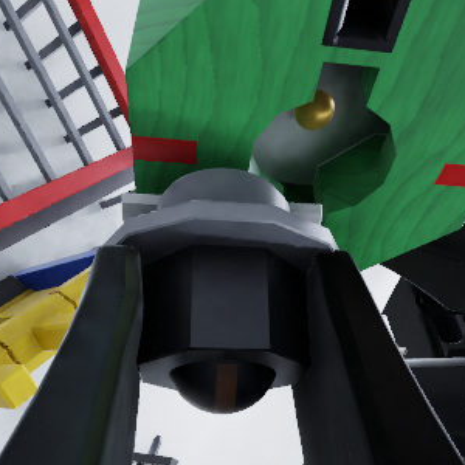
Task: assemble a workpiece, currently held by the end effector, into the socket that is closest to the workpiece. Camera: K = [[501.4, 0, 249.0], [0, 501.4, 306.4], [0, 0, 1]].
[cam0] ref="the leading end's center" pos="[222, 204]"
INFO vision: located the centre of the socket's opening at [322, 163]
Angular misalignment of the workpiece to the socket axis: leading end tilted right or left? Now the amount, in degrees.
right, 1°
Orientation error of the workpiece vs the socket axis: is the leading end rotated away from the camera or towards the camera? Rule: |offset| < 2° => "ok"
towards
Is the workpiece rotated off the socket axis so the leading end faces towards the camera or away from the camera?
towards
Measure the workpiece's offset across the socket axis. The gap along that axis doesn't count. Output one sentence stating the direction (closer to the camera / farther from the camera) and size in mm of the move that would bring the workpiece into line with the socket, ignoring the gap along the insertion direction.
Move it 4.6 mm closer to the camera.
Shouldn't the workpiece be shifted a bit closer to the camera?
Yes
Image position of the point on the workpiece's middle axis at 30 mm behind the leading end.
[222, 363]
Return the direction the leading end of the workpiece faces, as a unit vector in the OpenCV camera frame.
[-0.02, -0.92, 0.39]
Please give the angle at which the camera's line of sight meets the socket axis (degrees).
42°
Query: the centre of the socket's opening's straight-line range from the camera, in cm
9.3 cm
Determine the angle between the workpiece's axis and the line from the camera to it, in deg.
56°
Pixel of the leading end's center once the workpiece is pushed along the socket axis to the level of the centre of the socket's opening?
[223, 189]
